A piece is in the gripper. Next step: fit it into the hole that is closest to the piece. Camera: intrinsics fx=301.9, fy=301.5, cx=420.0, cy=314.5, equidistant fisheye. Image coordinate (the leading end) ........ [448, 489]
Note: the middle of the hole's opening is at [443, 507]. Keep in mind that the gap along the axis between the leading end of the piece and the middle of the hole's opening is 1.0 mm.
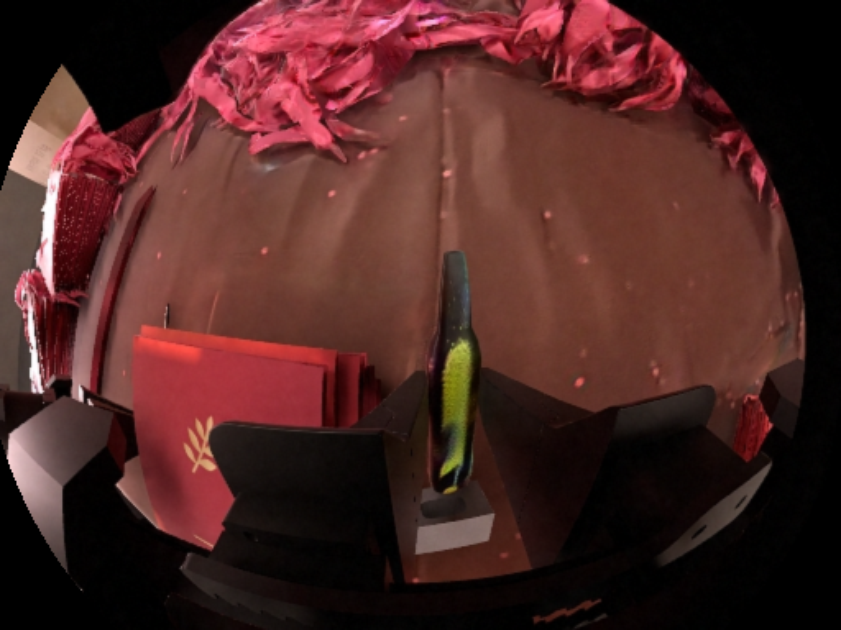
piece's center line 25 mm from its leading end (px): [450, 457]
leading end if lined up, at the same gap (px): [443, 505]
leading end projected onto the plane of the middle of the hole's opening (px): [448, 490]

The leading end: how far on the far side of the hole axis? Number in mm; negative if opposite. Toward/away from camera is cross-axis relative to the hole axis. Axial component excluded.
11

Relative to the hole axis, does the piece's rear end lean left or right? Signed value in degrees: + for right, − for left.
0

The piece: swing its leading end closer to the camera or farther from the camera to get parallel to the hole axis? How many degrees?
11 deg closer

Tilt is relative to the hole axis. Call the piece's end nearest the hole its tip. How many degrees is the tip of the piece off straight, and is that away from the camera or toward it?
11°, away from the camera
